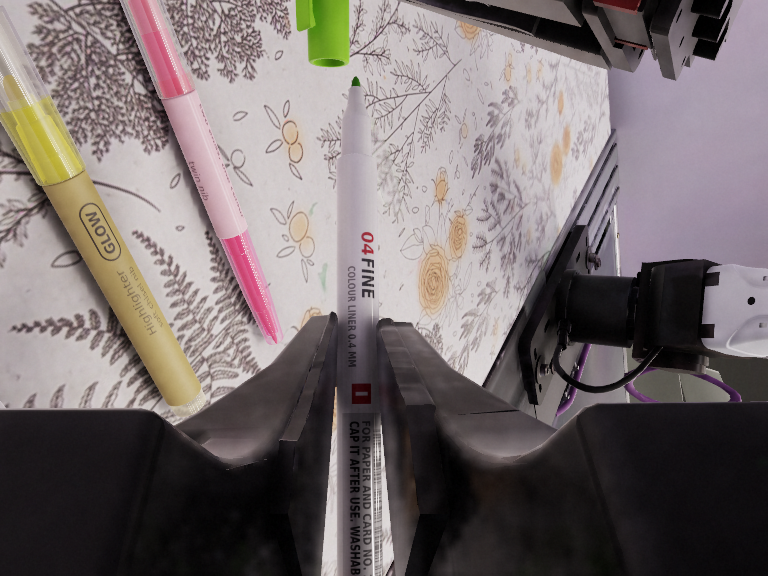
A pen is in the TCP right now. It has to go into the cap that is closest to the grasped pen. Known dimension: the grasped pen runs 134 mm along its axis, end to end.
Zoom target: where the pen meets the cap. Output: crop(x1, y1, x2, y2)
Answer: crop(240, 20, 430, 210)
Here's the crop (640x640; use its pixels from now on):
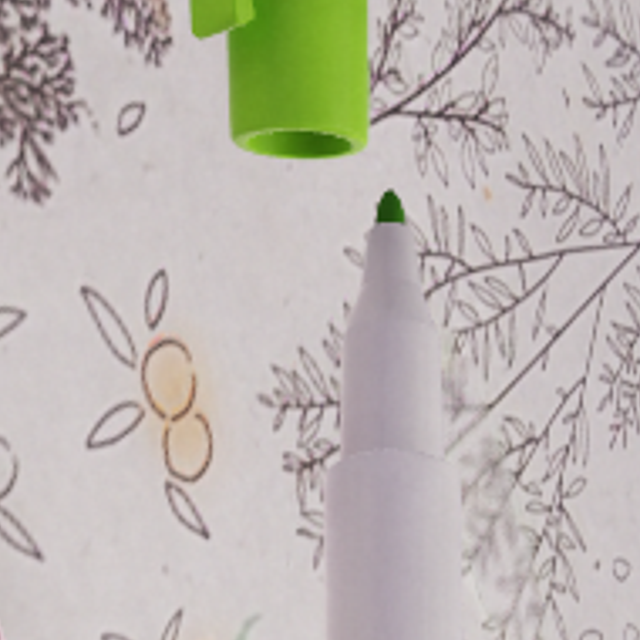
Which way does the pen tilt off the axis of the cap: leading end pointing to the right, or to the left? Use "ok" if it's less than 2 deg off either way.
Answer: ok
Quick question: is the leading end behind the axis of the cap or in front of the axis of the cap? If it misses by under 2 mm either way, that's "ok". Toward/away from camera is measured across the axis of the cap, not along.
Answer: in front
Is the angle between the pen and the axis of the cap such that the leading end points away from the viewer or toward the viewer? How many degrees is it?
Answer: 19 deg away
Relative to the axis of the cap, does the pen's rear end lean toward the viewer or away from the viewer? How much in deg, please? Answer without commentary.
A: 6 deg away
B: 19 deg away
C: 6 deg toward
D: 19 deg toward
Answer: D
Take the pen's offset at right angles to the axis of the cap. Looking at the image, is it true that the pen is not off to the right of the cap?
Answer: No
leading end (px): (390, 190)
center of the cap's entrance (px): (299, 143)
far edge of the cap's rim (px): (300, 154)
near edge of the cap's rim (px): (298, 130)
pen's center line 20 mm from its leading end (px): (392, 432)
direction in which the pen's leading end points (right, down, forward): [-0.02, -0.98, 0.20]
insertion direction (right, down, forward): [0.00, -0.99, -0.13]
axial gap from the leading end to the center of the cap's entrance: 5.2 mm
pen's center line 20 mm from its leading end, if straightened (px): (392, 453)
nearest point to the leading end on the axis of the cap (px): (300, 209)
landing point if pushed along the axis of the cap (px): (389, 120)
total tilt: 19 deg
